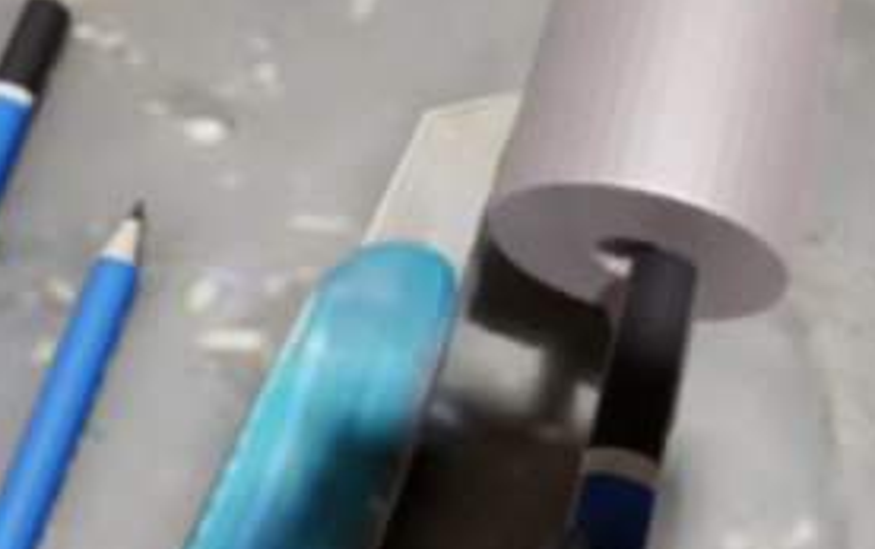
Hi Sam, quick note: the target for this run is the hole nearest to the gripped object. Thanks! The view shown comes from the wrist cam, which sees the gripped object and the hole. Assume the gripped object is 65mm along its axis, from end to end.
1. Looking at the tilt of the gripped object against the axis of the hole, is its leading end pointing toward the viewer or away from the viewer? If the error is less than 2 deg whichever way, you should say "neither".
away
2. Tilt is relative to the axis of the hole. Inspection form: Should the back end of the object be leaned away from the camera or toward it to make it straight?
The back end should be leaned 8° away from the camera.
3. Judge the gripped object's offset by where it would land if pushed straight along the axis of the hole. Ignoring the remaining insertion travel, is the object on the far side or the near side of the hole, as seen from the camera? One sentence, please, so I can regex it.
It is on the near side.
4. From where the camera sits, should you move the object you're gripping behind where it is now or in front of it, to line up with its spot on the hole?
Behind
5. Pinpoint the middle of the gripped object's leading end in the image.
[667, 258]
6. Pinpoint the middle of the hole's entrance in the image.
[636, 259]
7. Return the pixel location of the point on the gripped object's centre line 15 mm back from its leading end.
[640, 383]
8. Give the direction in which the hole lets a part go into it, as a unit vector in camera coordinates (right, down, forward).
[0.21, -0.89, 0.41]
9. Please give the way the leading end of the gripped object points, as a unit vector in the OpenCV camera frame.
[0.20, -0.82, 0.53]
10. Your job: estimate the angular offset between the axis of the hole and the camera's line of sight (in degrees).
67
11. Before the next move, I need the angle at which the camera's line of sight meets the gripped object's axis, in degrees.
58
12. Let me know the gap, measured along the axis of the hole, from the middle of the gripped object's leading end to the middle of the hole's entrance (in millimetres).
2.6
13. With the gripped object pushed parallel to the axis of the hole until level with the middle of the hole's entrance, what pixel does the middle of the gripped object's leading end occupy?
[672, 236]
